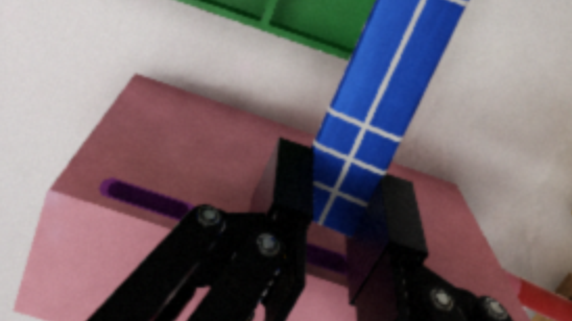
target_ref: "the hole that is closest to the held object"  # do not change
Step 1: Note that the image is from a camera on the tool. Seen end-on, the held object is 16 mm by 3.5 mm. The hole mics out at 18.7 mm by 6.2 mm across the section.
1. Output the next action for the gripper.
Turn the held object 8 degrees counterclockwise, as seen from its back end. Move the held object 4.4 mm to the far side. Then guide it straight in.
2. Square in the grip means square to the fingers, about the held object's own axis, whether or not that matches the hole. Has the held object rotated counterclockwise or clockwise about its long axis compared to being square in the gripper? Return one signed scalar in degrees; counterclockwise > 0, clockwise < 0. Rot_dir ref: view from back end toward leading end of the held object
-8
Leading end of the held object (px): [319, 222]
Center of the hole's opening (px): [309, 253]
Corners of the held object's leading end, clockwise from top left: [285, 203], [353, 232], [353, 241], [283, 211]
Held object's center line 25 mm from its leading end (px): [365, 122]
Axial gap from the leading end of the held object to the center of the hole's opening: 10.9 mm
